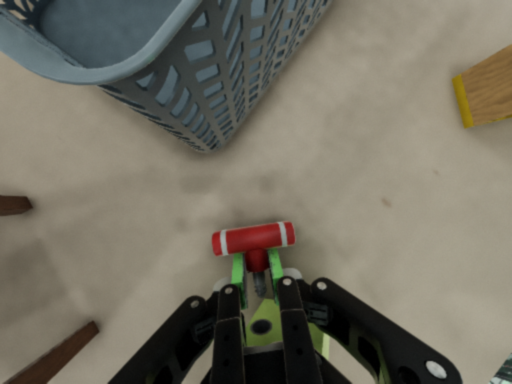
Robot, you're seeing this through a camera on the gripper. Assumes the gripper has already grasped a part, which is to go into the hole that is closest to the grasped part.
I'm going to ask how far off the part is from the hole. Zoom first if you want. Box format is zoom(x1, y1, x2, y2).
zoom(200, 210, 330, 340)
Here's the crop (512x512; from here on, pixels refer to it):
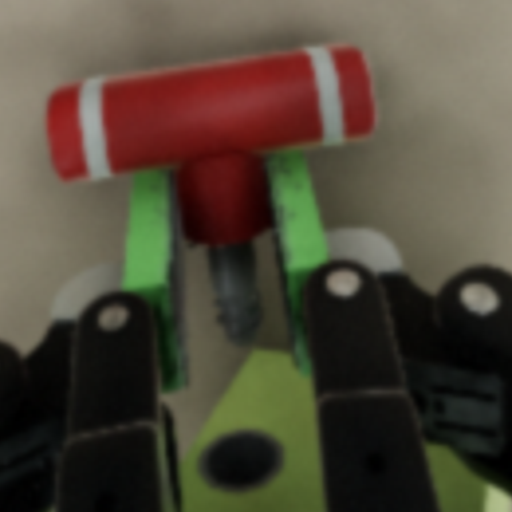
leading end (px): (242, 340)
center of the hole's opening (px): (241, 459)
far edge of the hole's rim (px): (238, 434)
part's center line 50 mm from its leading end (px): (209, 95)
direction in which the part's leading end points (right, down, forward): [0.13, 0.99, -0.02]
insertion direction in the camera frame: [0.12, 0.99, -0.02]
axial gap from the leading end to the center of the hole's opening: 16.7 mm
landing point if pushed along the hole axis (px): (252, 422)
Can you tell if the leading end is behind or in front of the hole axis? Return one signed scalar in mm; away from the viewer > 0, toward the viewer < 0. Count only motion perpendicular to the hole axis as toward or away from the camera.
9.7
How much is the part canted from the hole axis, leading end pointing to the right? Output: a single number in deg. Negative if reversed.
1
